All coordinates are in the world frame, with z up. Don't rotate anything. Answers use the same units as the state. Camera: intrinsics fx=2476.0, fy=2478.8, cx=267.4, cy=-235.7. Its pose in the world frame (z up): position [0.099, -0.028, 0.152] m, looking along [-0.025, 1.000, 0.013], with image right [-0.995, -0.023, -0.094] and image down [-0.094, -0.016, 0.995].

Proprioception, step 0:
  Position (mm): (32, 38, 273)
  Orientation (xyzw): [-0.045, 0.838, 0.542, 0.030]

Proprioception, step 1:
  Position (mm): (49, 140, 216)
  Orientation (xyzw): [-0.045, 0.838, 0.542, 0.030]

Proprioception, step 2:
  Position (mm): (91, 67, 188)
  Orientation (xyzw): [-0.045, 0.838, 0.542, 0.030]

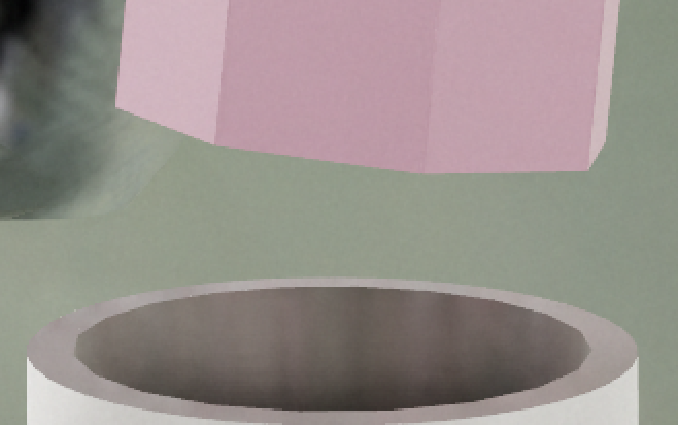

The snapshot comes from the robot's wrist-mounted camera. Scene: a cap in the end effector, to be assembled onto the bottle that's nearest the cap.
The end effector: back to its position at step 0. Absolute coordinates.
(32, 38, 273)
